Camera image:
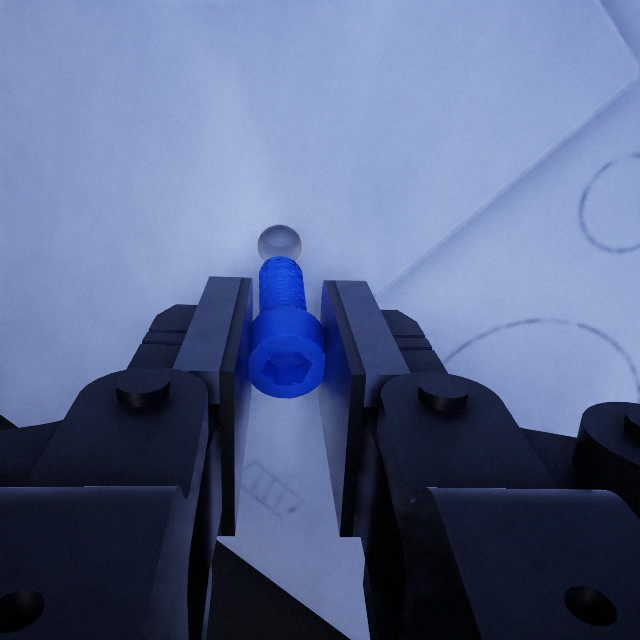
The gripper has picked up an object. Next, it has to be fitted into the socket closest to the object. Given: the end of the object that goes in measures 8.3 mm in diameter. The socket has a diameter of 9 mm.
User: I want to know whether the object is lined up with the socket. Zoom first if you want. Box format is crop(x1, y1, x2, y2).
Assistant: crop(230, 180, 440, 390)
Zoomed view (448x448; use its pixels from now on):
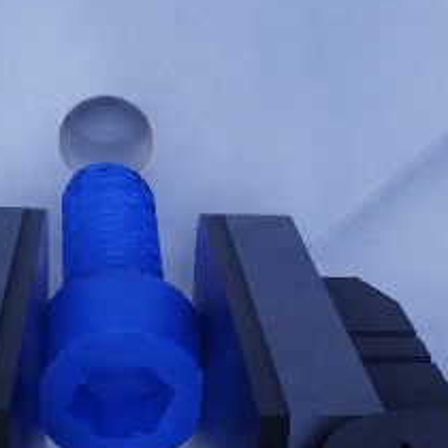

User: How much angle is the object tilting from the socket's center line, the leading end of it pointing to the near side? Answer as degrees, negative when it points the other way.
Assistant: 11

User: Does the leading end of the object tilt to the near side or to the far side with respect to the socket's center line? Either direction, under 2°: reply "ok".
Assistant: Near side

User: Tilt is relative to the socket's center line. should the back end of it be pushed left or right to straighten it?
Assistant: left

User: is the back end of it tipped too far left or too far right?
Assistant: right

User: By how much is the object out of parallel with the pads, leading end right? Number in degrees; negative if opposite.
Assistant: -3

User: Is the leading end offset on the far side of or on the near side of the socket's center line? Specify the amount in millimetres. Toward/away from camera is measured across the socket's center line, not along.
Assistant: Far side, 2.1 mm

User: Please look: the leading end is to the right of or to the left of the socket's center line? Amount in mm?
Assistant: Right, 0.4 mm

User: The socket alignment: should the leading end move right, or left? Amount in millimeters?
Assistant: Left, 0.4 mm

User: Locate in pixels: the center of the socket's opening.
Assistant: (106, 141)

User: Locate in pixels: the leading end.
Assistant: (108, 201)

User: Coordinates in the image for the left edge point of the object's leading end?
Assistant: (61, 201)

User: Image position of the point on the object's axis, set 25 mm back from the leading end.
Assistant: (121, 373)

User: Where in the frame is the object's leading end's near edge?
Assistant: (109, 160)

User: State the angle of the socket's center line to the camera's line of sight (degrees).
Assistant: 18°

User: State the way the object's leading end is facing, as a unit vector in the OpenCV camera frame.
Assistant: [-0.09, -0.58, 0.81]

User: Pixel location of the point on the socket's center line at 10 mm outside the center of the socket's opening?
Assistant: (105, 175)

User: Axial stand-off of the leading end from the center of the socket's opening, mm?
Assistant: 11.1 mm

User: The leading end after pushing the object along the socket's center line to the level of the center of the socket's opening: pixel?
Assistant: (109, 162)
